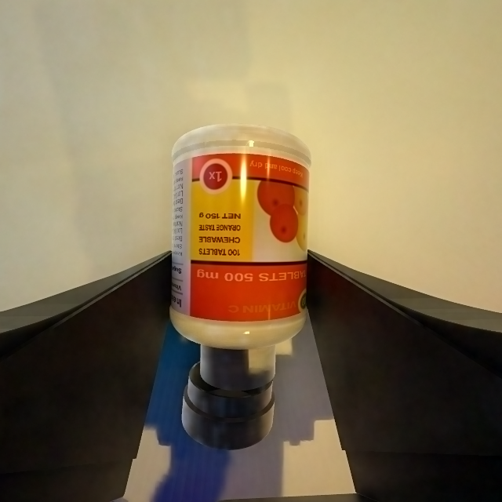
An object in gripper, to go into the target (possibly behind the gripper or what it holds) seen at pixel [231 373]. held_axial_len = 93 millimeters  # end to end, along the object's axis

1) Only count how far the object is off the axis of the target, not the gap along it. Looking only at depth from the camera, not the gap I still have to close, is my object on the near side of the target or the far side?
It's on the near side.
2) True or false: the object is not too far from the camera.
True
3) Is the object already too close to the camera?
Yes
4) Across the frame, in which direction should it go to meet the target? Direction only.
left
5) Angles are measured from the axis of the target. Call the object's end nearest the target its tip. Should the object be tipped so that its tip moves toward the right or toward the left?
Its tip should move toward the left.
